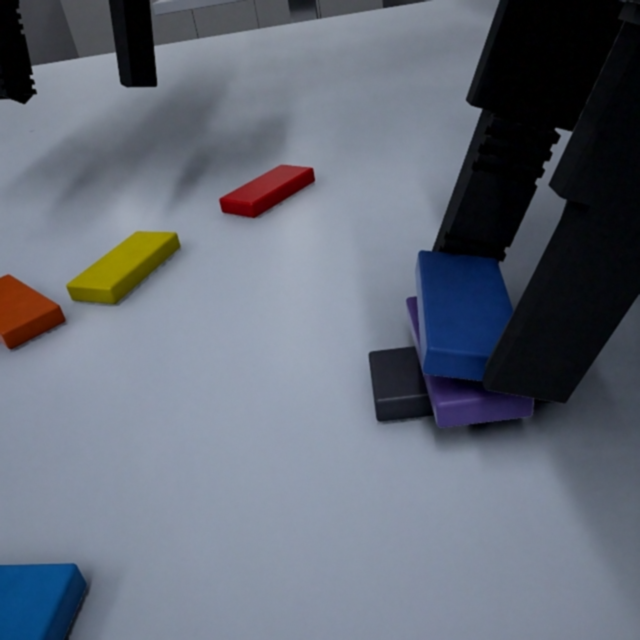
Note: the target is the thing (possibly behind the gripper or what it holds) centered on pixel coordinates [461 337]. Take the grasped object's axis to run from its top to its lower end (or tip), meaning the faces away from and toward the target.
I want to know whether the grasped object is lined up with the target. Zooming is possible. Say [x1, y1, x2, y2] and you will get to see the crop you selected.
[370, 270, 580, 480]
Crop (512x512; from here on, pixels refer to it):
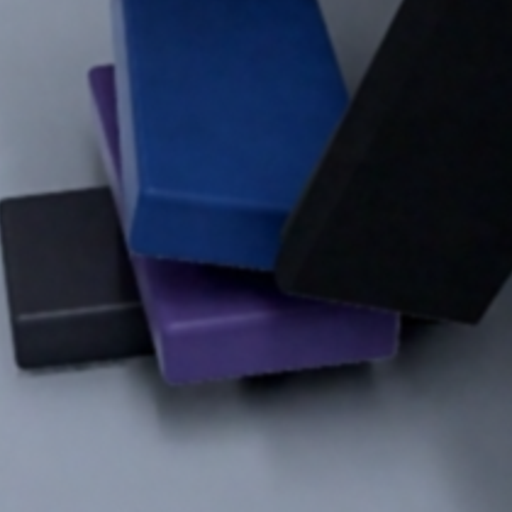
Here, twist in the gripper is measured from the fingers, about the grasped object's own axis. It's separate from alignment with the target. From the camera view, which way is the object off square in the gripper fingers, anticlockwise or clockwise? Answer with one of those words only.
clockwise
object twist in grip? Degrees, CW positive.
+7.5°
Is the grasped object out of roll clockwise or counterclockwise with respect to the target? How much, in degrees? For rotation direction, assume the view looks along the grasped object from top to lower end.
clockwise, 7.1°
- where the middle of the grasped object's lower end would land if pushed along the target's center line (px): [223, 165]
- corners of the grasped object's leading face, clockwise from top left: [107, 6], [296, 27], [372, 287], [126, 258]
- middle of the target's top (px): [223, 165]
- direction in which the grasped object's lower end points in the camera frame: [-0.08, 0.84, 0.54]
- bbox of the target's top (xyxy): [84, 37, 407, 331]
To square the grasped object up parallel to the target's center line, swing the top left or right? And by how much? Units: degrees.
left, 12.5°
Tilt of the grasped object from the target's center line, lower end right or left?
left
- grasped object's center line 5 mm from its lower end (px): [233, 81]
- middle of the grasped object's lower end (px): [222, 127]
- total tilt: 12.7°
